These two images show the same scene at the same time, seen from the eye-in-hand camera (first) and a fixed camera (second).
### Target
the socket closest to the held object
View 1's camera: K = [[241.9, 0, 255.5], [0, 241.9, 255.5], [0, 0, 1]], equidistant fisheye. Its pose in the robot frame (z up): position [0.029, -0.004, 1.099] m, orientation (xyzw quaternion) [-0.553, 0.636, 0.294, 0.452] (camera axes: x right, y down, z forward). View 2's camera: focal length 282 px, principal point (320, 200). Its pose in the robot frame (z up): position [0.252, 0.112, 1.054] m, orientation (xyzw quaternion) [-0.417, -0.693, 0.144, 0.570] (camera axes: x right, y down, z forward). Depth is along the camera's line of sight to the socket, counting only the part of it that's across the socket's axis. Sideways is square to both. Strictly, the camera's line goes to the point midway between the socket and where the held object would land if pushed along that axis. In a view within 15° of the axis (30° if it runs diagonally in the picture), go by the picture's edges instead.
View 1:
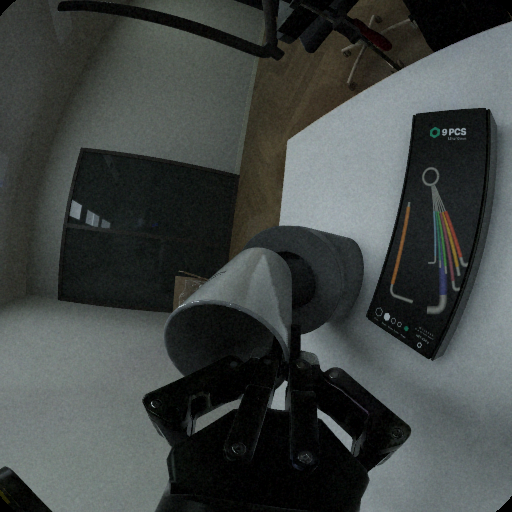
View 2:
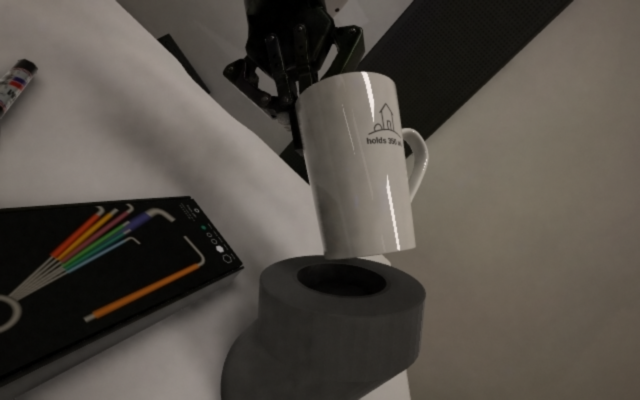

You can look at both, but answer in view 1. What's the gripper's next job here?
Tilt the held object's rear end 17° toward the top of the picture and 5° further from the camera, pivoting on its leading end. Shift the held object 0.0183 m toward the bottom of the picture and 0.0126 m nearer to the camera. Then push it straight in.
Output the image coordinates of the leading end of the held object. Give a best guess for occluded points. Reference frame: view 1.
(259, 278)
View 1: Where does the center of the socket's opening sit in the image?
(284, 283)
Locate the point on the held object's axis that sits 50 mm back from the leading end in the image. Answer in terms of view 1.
(248, 300)
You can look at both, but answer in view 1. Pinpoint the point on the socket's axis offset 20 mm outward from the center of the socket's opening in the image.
(278, 287)
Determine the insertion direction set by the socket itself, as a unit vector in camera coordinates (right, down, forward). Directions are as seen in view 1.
[0.42, -0.11, 0.90]
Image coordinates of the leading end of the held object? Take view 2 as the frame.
(369, 252)
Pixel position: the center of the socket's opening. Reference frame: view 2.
(341, 277)
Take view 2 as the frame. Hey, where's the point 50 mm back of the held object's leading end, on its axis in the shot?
(359, 190)
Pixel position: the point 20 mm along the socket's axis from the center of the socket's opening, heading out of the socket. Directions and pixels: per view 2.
(342, 253)
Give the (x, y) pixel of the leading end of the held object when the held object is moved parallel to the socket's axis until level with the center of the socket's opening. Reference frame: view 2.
(366, 283)
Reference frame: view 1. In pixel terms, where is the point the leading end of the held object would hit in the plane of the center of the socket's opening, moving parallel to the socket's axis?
(267, 274)
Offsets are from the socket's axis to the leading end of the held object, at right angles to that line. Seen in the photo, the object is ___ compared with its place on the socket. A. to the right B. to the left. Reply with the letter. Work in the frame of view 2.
A
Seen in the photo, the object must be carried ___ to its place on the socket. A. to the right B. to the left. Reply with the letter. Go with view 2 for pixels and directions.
B
